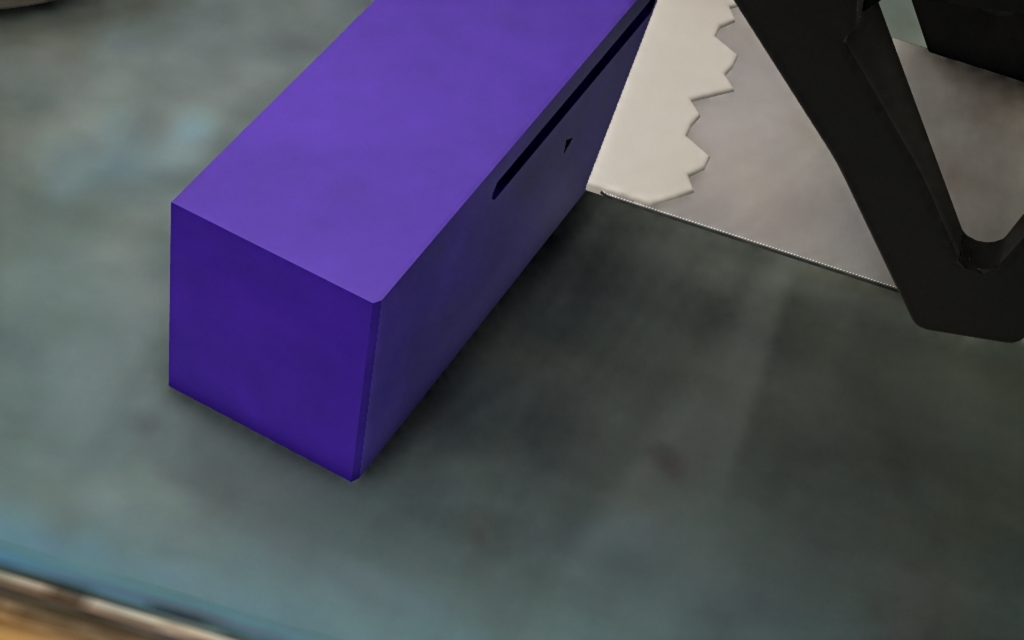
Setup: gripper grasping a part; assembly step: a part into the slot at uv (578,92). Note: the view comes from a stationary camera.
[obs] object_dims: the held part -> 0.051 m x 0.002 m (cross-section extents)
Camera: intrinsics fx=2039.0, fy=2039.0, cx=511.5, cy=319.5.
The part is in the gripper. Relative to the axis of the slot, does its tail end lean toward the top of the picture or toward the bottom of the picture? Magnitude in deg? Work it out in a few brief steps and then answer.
Leading end at (629, 72)
50 mm back along its center line: (967, 180)
If it were straight, that would be at (954, 219)
The difference has a component of 42.3 px toward the top of the picture
At about 7.29 px/mm, that's 42.3 / 7.29 = 5.8 mm
Its tail end leans asin(5.8 / 50) = 7° that way, so its leading end points toward the bottom of the picture
=> 7° up
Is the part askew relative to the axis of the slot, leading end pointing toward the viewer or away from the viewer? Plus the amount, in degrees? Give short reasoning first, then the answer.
If it were straight, the part would be seen about 76° from end-on
It's seen about 87° from end-on
Its tail end leans 87 - 76 = 11° away from the viewer, so its leading end points toward the viewer
=> 11° toward
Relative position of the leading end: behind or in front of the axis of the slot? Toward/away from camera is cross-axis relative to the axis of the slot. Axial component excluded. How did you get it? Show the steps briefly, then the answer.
Leading end at (629, 72), slot at (578, 92)
Gap along the axis ≈ 7.1 mm
Pushed straight in, it lands at (586, 52)
Its miss has a component of 9.7 px toward the viewer
Scale that way ≈ 1.76 px/mm
Offset = 9.7 / 1.76 = 5.5 mm
=> in front
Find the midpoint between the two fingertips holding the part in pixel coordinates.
(978, 203)
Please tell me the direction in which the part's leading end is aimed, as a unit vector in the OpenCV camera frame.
[-0.95, -0.31, 0.06]
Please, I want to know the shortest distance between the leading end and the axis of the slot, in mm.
8.0
